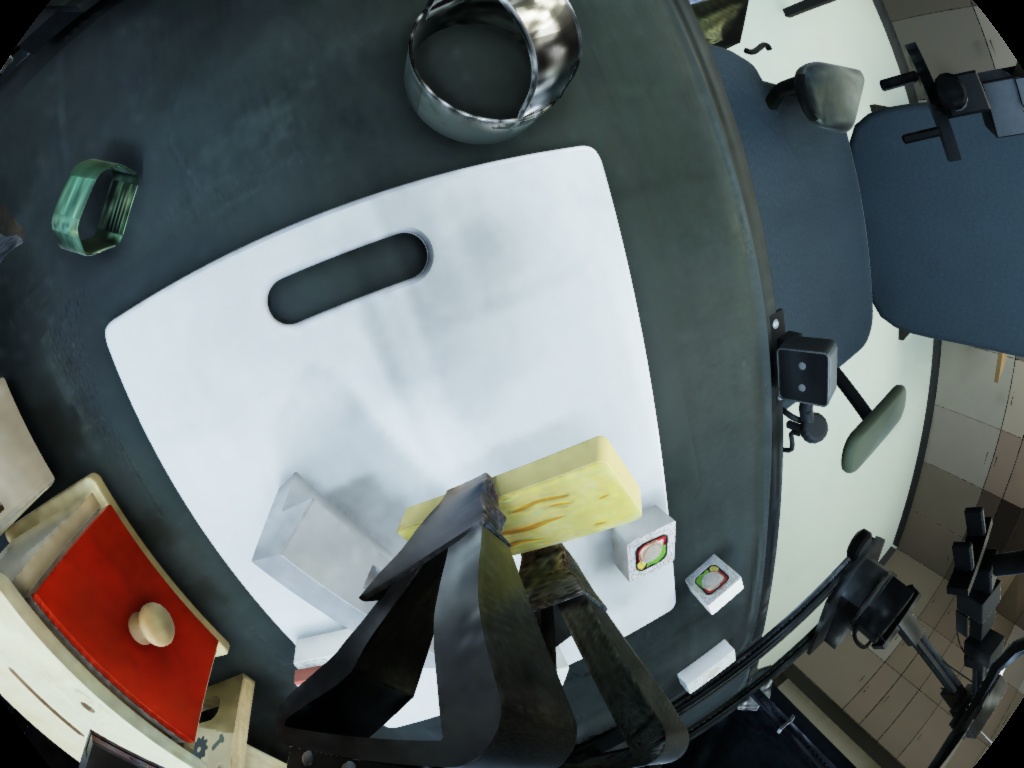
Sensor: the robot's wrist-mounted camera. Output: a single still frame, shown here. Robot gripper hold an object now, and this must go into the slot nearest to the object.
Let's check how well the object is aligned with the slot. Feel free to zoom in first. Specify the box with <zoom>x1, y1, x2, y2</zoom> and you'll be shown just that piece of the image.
<zoom>300, 340, 700, 740</zoom>
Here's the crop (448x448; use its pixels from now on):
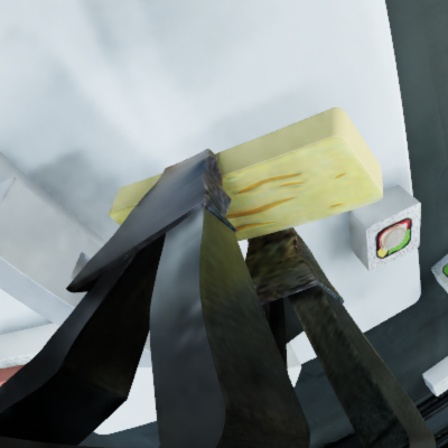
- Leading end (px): x=138, y=224
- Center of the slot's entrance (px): x=103, y=283
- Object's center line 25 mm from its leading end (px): x=198, y=208
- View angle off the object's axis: 45.1 degrees
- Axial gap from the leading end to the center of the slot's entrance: 2.82 cm
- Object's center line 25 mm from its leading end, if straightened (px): x=198, y=208
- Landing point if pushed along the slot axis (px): x=86, y=237
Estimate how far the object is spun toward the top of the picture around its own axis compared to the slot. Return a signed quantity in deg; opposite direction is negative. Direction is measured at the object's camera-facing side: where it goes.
1.0
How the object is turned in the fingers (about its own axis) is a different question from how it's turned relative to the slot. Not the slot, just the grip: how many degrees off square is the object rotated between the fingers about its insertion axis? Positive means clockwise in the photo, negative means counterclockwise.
4.5°
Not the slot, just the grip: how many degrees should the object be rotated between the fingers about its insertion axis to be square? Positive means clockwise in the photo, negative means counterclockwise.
-4.5°
